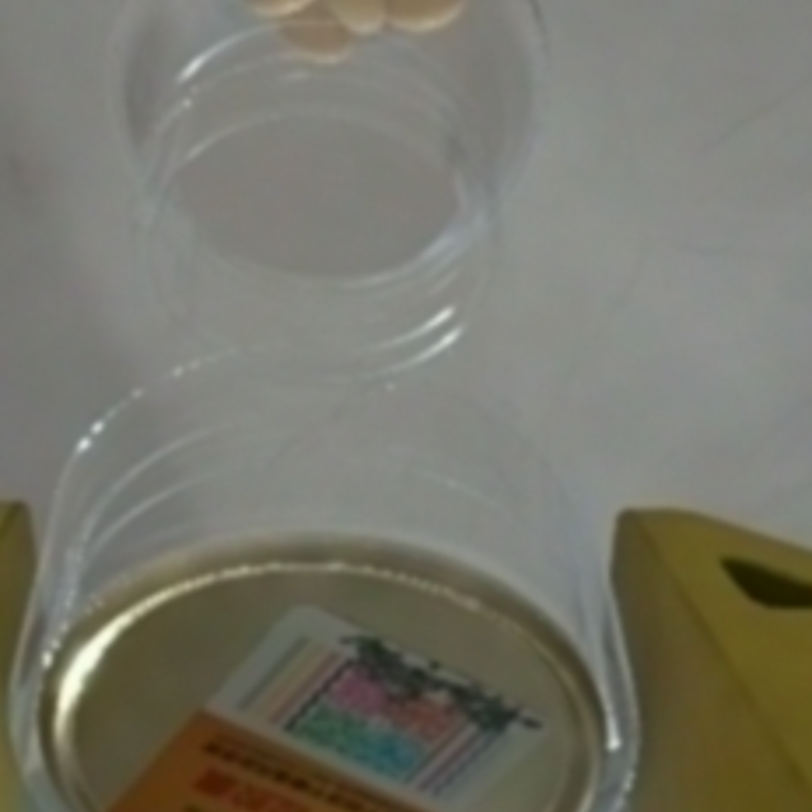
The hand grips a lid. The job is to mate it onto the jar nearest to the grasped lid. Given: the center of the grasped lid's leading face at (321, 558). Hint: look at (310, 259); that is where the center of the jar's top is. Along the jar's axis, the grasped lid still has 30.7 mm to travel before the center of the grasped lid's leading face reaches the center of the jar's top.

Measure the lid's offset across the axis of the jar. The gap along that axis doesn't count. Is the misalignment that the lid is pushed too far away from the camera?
Yes
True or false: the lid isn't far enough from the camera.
False
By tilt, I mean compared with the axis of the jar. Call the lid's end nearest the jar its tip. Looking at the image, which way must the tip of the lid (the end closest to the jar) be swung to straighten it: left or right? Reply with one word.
right
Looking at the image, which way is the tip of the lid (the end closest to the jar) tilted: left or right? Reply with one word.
left
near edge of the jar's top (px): (321, 97)
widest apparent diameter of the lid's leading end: 548 px
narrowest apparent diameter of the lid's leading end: 400 px
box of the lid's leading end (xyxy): [51, 341, 599, 742]
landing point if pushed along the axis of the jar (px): (336, 294)
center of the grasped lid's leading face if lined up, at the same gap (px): (288, 517)
